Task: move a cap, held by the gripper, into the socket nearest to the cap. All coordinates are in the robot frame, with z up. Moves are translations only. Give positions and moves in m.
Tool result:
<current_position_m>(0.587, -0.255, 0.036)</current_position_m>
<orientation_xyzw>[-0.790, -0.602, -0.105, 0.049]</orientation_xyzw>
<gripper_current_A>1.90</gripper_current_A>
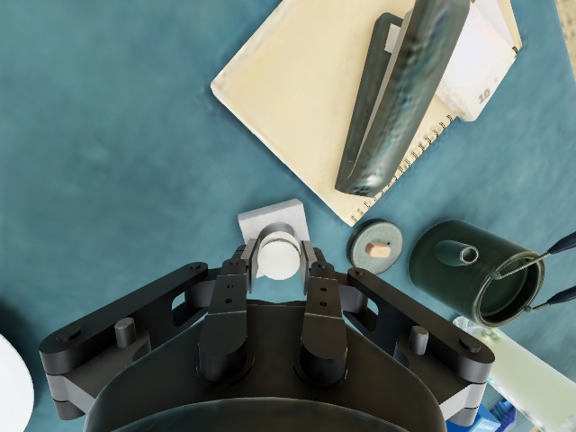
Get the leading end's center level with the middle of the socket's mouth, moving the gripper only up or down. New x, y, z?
(0.587, -0.255, 0.030)
